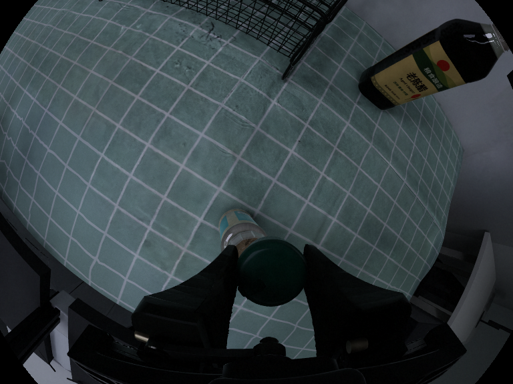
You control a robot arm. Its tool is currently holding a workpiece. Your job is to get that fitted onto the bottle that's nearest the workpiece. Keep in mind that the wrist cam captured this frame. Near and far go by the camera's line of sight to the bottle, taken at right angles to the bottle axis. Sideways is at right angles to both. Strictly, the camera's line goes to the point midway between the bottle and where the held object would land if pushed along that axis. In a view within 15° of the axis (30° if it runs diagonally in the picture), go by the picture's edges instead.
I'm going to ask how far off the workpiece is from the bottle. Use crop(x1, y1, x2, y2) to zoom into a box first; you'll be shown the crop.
crop(190, 190, 340, 340)
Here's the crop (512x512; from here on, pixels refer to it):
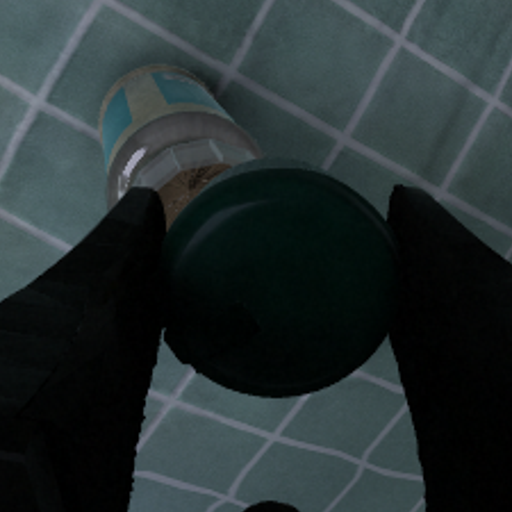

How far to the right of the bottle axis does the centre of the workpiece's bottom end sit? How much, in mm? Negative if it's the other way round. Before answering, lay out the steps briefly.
Leading end at [275, 248], bottle at [213, 236]
Gap along the axis ≈ 8.1 mm
Pushed straight on, it lands at [263, 231]
Its miss has a component of 45.9 px to the right
Scale that way ≈ 5.41 px/mm
Offset = 45.9 / 5.41 = 8.5 mm
=> 8.5

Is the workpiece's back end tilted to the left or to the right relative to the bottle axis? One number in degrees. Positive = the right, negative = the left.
-11

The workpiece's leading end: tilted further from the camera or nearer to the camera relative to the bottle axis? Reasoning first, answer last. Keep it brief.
Leading end at [275, 248]
20 mm back along its center line: [275, 289]
If it were straight, that would be at [310, 299]
The difference has a component of 22.8 px nearer to the camera
At about 5.57 px/mm, that's 22.8 / 5.57 = 4.1 mm
Its back end leans asin(4.1 / 20) = 12° that way, so its leading end points further from the camera
=> Further

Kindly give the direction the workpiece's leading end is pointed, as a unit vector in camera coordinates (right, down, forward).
[0.07, 0.03, 1.00]
